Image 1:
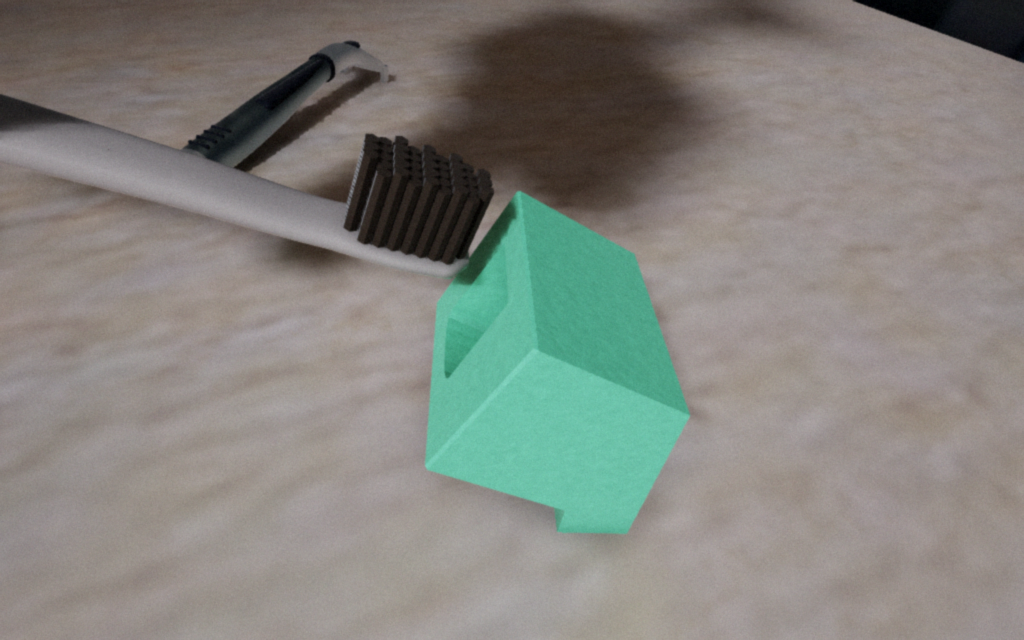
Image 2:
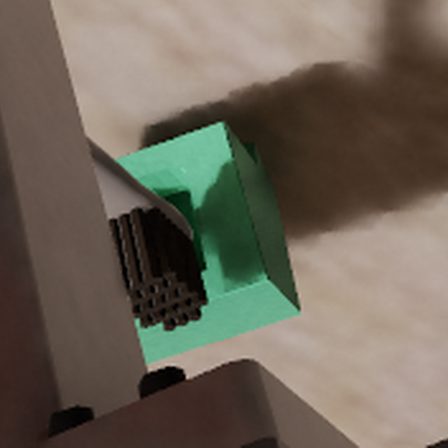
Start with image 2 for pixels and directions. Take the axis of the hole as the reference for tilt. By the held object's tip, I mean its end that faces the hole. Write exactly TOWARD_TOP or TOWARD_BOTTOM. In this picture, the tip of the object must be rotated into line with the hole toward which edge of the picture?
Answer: TOWARD_TOP

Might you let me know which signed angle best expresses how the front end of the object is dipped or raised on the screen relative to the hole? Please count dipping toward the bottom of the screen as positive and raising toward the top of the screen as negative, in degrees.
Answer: +8°

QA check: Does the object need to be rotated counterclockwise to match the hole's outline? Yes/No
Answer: No

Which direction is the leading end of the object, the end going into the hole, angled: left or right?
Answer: right

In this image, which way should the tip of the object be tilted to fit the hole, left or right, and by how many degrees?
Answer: Left, 7 degrees

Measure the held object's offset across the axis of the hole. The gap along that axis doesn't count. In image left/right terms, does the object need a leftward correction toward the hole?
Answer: Yes

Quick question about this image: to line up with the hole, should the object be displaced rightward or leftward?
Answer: It should be displaced leftward.

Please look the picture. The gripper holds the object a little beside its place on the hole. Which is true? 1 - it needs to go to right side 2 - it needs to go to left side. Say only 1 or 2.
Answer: 2

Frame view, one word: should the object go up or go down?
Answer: up

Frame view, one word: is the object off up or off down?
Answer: down
